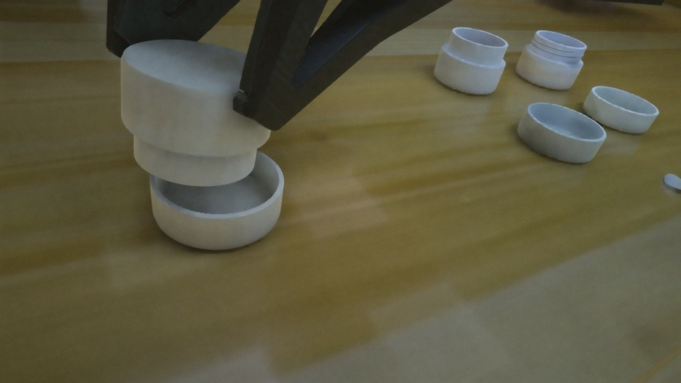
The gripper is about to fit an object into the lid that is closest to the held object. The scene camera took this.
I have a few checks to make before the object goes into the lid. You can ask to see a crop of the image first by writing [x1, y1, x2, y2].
[100, 0, 400, 300]
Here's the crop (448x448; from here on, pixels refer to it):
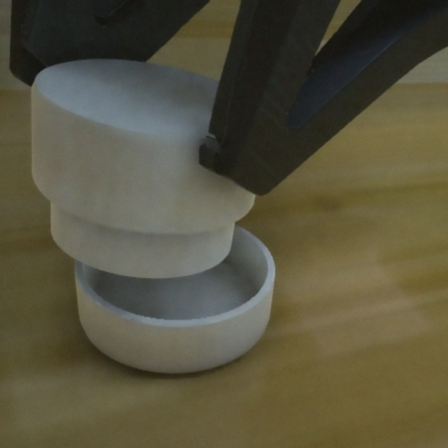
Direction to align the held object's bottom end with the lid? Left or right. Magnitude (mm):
right, 5.6 mm
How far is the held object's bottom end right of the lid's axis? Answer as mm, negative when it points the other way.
-5.6
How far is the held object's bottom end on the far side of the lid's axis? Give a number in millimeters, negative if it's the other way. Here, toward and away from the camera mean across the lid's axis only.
1.6
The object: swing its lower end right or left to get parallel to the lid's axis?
right
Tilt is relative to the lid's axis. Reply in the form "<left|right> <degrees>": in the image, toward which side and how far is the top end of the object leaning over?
right 5
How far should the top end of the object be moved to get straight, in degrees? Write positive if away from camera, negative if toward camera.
-5°
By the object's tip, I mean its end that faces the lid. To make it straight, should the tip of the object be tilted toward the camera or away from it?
The tip should be tilted 5° away from the camera.
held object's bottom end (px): [145, 232]
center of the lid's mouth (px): [179, 261]
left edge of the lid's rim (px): [82, 261]
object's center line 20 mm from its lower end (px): [155, 118]
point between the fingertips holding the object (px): [138, 125]
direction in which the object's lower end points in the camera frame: [-0.24, 0.83, 0.50]
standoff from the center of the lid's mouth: 5.0 mm
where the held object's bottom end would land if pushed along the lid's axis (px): [145, 256]
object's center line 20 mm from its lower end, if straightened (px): [142, 121]
